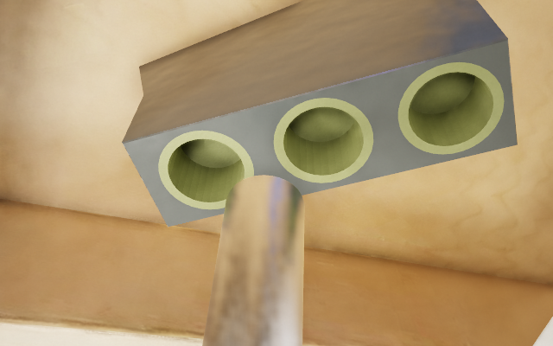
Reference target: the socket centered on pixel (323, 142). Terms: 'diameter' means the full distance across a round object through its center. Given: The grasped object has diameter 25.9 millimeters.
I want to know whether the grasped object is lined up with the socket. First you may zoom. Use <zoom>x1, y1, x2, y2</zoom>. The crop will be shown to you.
<zoom>100, 6, 440, 346</zoom>
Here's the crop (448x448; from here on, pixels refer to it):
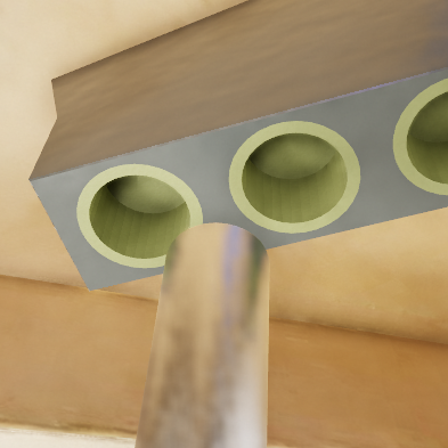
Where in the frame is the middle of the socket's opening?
[294, 179]
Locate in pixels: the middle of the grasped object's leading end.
[218, 258]
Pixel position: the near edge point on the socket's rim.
[295, 132]
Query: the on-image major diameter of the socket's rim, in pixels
106 px
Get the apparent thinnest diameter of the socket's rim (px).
89 px
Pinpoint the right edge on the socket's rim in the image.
[347, 179]
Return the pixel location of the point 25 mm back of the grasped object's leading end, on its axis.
[211, 334]
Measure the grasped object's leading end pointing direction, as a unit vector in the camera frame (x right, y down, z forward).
[0.05, -0.66, 0.75]
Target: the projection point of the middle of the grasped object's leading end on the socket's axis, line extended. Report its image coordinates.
[299, 245]
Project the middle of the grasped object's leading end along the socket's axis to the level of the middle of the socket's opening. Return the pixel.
[222, 192]
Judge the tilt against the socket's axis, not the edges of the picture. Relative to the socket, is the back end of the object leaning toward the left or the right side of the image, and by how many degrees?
Toward the left side, 1.5 degrees
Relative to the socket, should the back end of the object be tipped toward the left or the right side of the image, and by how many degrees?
Toward the right side, 1.5 degrees
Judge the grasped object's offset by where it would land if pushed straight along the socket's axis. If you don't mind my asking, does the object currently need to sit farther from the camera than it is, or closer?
closer
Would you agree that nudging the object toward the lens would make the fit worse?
No
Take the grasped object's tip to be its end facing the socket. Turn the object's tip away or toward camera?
away
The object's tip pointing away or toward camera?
toward
